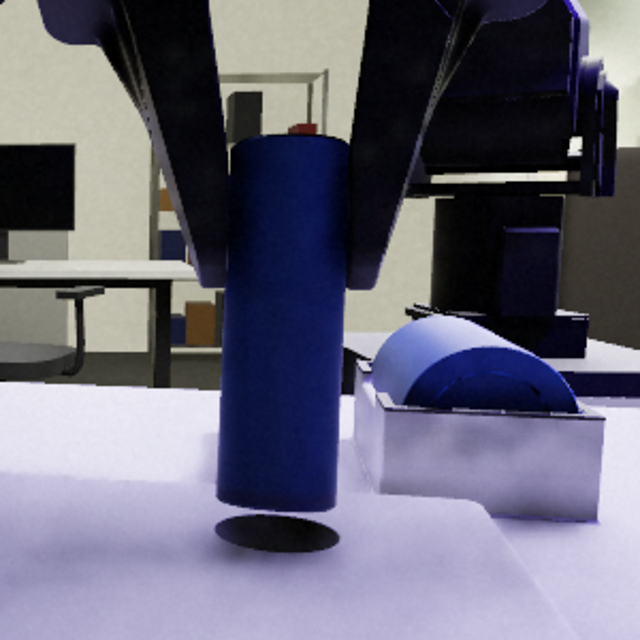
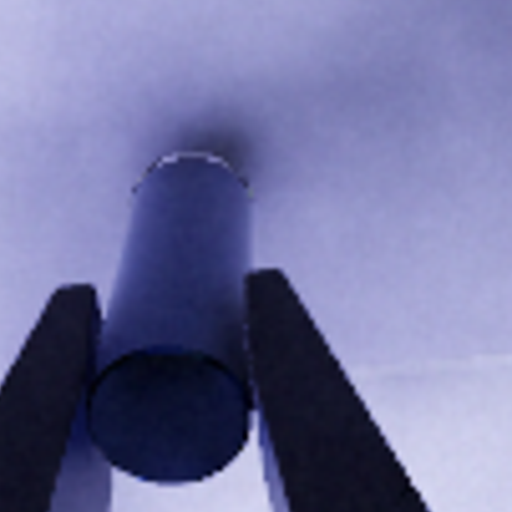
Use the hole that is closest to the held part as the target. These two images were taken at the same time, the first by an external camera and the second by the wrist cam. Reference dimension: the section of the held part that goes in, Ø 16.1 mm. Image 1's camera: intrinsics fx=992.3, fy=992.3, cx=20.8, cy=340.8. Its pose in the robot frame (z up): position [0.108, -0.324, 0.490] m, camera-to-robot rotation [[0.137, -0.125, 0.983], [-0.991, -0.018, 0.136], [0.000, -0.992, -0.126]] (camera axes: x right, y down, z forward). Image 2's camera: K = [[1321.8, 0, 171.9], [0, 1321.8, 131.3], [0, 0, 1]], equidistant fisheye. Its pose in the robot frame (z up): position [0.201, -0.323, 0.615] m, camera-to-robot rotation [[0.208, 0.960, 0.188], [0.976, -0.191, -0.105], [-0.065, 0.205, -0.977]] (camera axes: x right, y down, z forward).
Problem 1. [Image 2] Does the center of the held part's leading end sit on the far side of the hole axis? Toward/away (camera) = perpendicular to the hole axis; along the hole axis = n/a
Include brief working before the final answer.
Image 2: leading end at (192, 213), hole at (192, 215)
Image 1: leading end at (274, 503), hole at (276, 531)
Let g be the gap along the axis, d the offset away from image 2's camera, and s the offset to the right in image 2
s ≈ -0.1 mm
In image 2 it looks -0.3 mm out along the axis: 0.27 g + 0.96 d = -0.3
In image 1 it looks 3.8 mm out along the axis: 0.95 g + 0.29 d + 0.08 s = 3.8
Solving: g = 4.5 mm, d = -1.6 mm
Answer: No

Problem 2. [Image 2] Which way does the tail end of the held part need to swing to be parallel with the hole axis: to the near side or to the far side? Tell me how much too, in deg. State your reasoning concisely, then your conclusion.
If it were straight, the held part would be seen about 16° from end-on
It's seen about 24° from end-on
Its tail end leans 24 - 16 = 8° to the far side, so its leading end points to the near side
Answer: Near side, 8°
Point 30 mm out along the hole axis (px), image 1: (283, 317)
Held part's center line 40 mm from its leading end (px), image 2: (175, 370)
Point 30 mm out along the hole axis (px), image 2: (179, 287)
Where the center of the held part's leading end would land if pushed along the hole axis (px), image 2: (193, 204)
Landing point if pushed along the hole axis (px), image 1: (273, 534)
